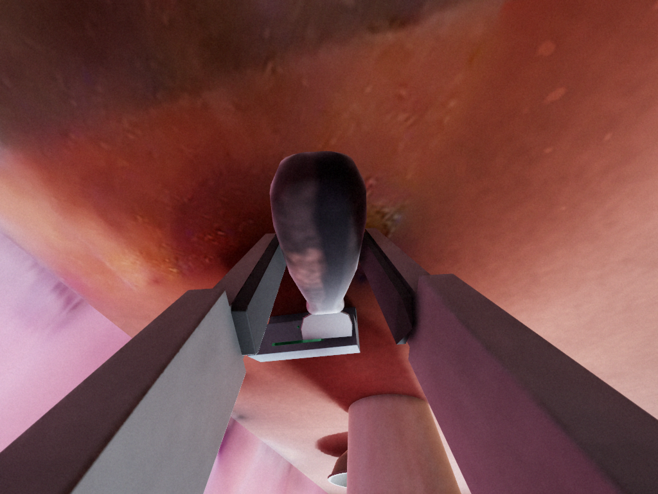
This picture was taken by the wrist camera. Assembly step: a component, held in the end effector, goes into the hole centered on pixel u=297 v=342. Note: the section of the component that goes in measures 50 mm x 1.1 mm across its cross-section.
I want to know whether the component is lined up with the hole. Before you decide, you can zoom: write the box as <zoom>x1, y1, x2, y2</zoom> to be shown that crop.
<zoom>140, 140, 440, 440</zoom>
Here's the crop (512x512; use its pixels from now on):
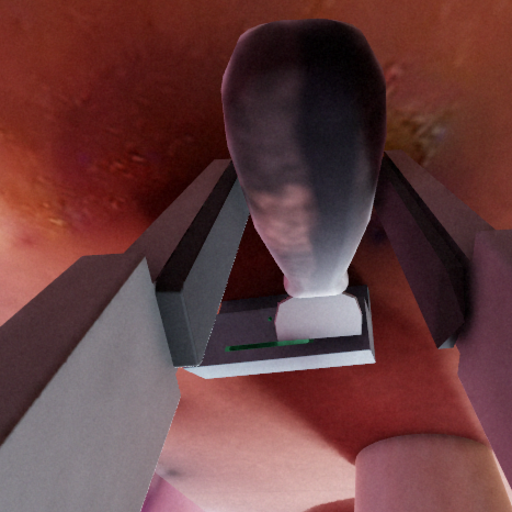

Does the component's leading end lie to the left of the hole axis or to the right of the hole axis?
right

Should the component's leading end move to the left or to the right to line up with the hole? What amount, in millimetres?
left, 34.0 mm

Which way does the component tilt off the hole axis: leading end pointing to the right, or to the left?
left

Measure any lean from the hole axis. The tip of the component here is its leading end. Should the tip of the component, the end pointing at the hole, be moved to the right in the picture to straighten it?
Yes

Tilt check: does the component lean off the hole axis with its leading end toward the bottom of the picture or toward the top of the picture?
up

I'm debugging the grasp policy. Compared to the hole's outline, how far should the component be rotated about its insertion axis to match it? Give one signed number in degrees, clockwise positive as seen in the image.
1.8°

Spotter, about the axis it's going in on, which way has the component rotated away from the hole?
Counterclockwise

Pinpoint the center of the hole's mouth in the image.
(268, 344)

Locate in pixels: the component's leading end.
(319, 337)

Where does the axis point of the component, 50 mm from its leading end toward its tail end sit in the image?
(318, 312)

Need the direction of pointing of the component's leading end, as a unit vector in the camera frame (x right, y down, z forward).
[0.01, 0.59, 0.81]

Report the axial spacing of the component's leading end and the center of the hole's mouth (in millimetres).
7.2 mm

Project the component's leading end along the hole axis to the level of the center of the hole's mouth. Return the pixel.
(322, 340)
